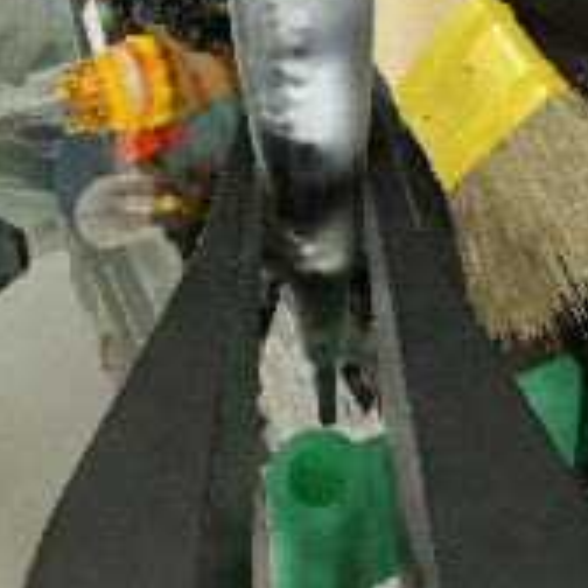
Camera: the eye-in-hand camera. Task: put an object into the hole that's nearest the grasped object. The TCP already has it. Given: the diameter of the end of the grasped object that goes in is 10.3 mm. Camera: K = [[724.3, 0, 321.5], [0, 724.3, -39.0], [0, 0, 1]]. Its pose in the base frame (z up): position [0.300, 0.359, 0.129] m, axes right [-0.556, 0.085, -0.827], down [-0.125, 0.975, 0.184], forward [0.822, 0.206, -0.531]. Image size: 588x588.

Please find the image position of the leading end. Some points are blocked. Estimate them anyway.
(327, 417)

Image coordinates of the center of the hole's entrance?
(317, 475)

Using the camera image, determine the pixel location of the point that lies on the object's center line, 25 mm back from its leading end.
(323, 339)

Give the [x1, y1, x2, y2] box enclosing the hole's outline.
[286, 446, 348, 507]

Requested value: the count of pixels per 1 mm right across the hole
4.7

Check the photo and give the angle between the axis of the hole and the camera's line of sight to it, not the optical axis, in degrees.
38

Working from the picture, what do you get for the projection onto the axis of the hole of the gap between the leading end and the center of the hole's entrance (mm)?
3.8

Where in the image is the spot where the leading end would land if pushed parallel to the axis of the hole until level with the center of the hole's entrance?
(328, 430)

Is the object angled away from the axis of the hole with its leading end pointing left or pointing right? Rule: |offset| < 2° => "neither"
neither

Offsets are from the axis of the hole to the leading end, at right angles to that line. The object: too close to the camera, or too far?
Too far

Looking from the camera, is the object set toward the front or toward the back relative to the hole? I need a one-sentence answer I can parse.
It is set toward the back.

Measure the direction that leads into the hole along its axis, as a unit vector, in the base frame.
[0.10, 1.00, 0.00]

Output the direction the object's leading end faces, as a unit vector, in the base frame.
[0.20, 0.98, -0.09]

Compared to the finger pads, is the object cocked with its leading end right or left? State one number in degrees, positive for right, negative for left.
1

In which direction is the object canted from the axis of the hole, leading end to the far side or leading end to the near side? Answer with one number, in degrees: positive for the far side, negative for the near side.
8

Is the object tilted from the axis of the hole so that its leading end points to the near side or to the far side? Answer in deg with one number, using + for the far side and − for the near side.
8

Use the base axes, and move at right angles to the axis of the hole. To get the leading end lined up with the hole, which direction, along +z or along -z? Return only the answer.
+z
